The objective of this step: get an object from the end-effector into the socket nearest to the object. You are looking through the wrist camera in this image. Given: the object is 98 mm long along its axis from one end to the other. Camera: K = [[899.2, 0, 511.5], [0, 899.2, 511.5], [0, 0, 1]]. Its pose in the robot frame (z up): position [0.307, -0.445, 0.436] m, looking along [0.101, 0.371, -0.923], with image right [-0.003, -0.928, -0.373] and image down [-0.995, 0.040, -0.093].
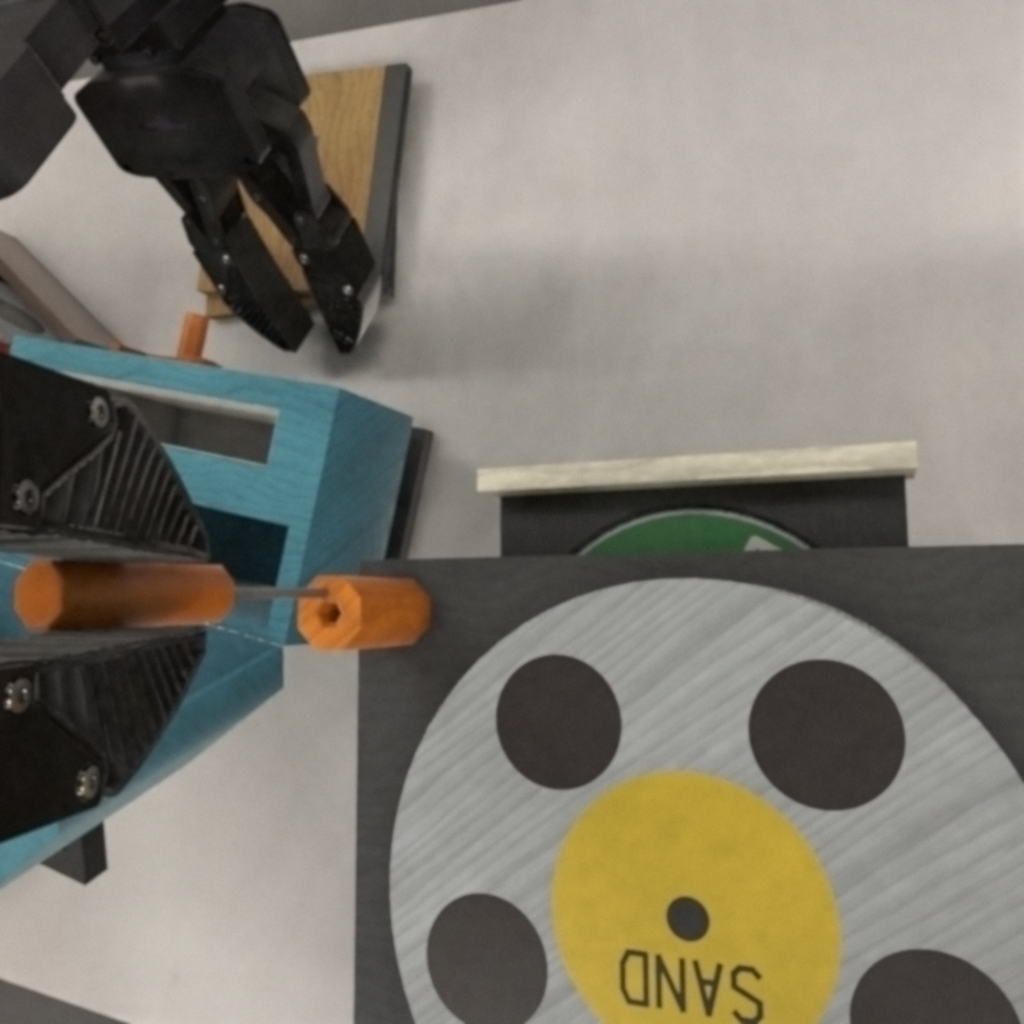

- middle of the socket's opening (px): x=328, y=613
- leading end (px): x=327, y=592
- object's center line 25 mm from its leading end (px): x=273, y=593
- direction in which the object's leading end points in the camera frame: [0.40, 0.08, 0.92]
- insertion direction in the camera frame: [0.37, 0.09, 0.92]
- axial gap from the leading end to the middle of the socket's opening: 1.3 mm
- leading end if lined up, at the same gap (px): x=326, y=613
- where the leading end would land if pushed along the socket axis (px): x=329, y=592
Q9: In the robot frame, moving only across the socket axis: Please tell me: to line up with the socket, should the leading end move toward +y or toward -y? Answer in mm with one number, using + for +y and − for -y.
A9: 0.1
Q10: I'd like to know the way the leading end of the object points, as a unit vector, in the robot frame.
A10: [0.01, -0.02, -1.00]
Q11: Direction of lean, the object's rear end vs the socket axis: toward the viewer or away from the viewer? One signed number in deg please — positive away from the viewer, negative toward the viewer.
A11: 1
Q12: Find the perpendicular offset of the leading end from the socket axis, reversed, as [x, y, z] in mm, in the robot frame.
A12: [-6.0, 0.1, 0.0]
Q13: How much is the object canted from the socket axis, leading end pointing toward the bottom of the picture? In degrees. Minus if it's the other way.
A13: -1
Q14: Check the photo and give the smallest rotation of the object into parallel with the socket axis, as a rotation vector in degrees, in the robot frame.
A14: [1, 1, 0]
